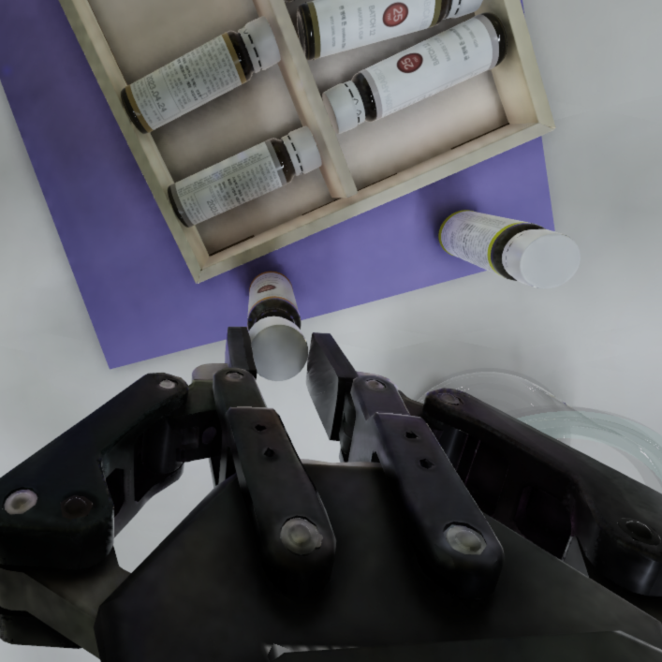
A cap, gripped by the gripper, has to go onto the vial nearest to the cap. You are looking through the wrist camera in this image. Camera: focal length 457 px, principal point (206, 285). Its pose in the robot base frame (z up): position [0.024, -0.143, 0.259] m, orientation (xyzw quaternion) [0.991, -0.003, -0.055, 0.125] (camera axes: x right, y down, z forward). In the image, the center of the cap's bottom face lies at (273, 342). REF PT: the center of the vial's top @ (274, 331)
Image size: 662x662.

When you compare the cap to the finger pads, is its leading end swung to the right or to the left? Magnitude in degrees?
right, 1 degree

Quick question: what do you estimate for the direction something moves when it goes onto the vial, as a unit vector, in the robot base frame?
[0.00, 0.00, -1.00]

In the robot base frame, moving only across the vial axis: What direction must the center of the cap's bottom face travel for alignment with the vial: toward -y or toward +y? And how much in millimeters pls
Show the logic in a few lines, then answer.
Move to the right ≈ 1.0 mm, along [0.99, 0.10, 0.00]
Move away from the viewer ≈ 3.8 mm, along [0.10, -0.99, 0.00]
y: 1.0 × 0.1 + 3.8 × -0.99 = -3.7 mm
Final answer: -y, 3.7 mm

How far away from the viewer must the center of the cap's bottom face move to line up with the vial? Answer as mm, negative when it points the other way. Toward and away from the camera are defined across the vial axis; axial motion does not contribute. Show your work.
Leading end at (273, 342), vial at (274, 331)
Gap along the axis ≈ 21.8 mm
Pushed straight on, it lands at (271, 323)
Its miss has a component of 8.4 px toward the viewer
Scale that way ≈ 2.21 px/mm
Offset = 8.4 / 2.21 = 3.8 mm
Final answer: 3.8

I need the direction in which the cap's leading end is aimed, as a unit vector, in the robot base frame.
[-0.11, -0.08, -0.99]

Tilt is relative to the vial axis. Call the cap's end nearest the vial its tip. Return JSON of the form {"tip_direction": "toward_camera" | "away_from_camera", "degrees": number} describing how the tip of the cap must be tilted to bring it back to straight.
{"tip_direction": "toward_camera", "degrees": 4}

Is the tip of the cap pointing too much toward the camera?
No

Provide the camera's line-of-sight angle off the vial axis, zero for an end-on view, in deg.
20 degrees

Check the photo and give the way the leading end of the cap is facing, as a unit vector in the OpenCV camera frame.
[0.00, -0.17, 0.99]

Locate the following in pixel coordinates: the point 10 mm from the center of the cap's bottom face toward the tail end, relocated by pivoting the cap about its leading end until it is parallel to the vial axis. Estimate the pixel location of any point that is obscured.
(274, 352)

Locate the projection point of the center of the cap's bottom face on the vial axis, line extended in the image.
(276, 351)
